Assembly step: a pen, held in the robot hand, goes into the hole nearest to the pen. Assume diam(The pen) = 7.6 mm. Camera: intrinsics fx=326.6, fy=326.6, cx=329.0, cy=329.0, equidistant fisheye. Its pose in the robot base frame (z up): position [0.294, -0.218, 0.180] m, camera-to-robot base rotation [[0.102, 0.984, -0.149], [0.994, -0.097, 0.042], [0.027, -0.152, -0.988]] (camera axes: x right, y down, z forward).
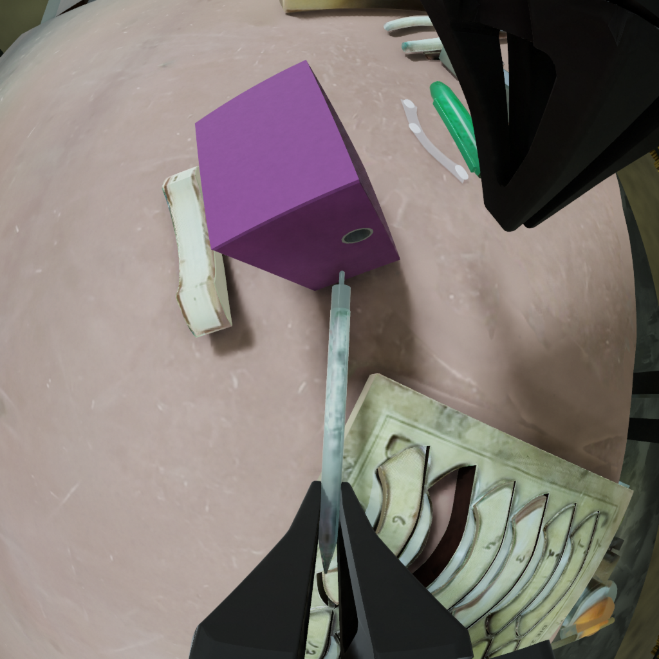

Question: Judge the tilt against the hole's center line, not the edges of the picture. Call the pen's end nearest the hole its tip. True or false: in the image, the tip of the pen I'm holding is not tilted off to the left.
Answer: True
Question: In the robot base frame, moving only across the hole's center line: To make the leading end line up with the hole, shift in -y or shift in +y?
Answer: +y
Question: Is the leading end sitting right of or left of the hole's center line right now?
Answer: left
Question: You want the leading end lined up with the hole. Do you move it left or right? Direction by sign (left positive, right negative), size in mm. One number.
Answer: -9.5
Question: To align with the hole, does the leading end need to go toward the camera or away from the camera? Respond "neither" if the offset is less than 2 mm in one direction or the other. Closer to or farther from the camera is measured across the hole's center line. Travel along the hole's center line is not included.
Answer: toward
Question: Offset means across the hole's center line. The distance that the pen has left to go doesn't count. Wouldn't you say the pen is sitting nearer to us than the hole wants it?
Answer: No
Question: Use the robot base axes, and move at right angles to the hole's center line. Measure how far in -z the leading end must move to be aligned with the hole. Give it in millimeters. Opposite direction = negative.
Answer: -16.8
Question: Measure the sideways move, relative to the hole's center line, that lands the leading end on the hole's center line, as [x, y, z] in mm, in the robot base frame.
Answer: [-1.1, 6.3, 16.8]
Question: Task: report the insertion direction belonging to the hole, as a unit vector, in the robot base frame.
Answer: [-0.98, -0.17, 0.00]
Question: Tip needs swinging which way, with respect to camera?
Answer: Toward the camera.
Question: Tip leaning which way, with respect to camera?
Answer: Away from the camera.
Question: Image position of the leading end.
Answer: x=342, y=270
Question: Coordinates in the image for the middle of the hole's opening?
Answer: x=357, y=235
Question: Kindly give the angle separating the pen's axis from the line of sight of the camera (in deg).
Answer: 66.1°
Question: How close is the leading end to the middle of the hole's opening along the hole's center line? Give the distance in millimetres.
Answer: 6.0 mm
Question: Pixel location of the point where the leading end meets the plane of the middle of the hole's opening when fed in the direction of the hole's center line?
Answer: x=337, y=257
